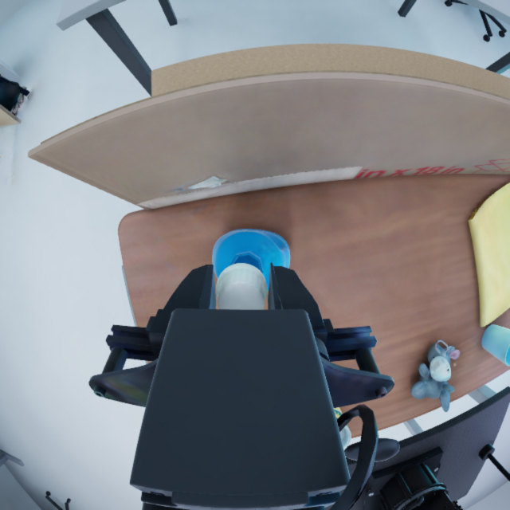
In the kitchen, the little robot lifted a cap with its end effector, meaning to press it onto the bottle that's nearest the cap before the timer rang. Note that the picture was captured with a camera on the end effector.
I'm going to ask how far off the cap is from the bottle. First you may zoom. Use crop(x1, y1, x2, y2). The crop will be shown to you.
crop(190, 220, 300, 330)
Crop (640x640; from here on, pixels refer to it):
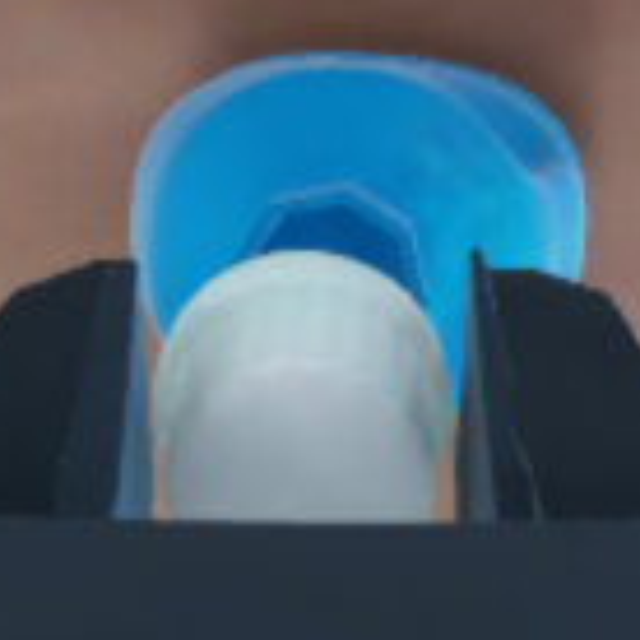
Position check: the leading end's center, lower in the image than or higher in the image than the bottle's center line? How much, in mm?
lower, 6.2 mm
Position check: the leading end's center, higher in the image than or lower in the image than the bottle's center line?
lower
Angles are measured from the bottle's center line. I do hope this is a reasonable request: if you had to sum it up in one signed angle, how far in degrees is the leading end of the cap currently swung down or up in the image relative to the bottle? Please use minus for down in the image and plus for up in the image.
+7.0°
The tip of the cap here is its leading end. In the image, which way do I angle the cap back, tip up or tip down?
Tip down
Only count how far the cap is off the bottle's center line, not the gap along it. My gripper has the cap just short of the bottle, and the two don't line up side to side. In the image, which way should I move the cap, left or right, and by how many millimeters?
Right, 1.1 mm
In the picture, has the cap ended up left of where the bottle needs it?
Yes
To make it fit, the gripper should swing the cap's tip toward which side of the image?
Right
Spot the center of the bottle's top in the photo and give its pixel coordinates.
(326, 288)
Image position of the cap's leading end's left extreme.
(158, 389)
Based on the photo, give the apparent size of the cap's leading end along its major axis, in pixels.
288 px
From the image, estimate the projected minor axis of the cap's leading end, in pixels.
270 px
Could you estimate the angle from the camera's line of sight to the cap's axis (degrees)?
18.7°
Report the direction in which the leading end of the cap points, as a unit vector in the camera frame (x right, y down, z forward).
[-0.04, -0.20, 0.98]
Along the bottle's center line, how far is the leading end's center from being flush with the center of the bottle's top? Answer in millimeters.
Can't tell exactly when looking along the axis: probably 14 to 31 mm. A look from the side would settle it.
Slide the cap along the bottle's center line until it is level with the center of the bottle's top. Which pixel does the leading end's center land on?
(316, 348)
